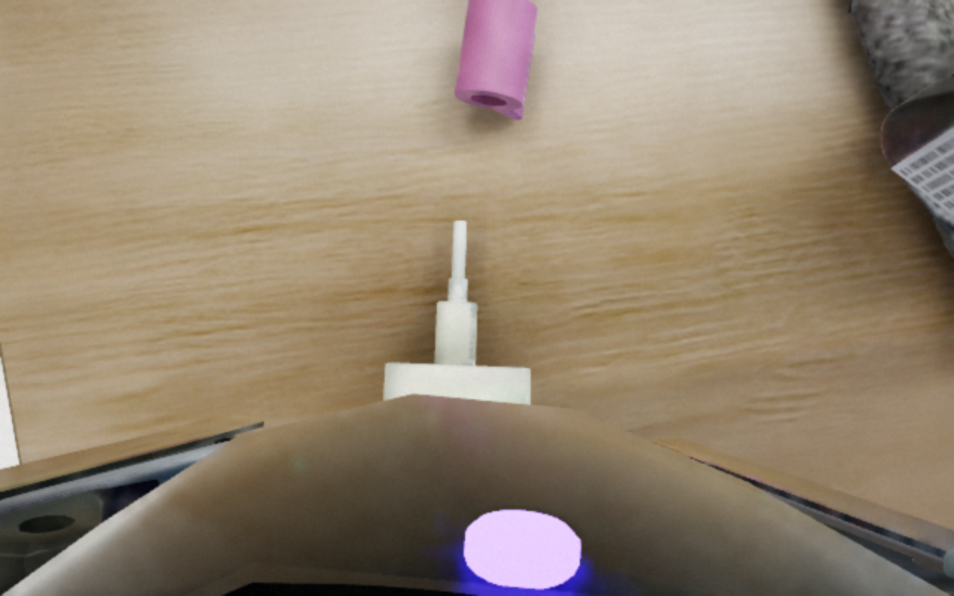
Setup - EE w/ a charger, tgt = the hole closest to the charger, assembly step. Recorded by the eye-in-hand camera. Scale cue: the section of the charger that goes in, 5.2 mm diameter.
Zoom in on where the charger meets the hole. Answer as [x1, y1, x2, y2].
[380, 10, 740, 370]
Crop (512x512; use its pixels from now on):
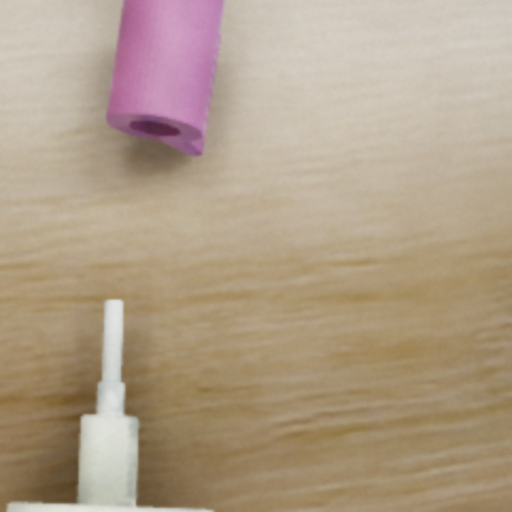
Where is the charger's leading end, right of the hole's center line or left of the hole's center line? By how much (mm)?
left, 3 mm
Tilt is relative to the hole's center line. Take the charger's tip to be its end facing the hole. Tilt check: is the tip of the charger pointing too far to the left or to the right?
left
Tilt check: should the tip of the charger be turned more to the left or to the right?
right
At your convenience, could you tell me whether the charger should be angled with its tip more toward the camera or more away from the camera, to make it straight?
Toward
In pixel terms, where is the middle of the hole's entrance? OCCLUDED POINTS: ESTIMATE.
(154, 128)
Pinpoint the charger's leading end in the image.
(114, 302)
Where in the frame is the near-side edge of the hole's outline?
(155, 121)
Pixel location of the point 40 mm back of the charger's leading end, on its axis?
(106, 502)
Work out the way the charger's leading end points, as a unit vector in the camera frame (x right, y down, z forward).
[0.03, -0.98, 0.20]
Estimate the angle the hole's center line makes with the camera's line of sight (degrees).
76°
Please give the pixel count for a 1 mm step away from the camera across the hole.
1.3
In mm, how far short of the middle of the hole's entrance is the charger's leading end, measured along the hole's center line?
34 mm
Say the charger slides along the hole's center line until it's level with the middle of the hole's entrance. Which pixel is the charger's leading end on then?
(140, 129)
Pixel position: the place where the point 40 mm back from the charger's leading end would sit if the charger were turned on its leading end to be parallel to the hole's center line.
(84, 499)
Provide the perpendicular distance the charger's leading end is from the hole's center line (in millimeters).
3 mm
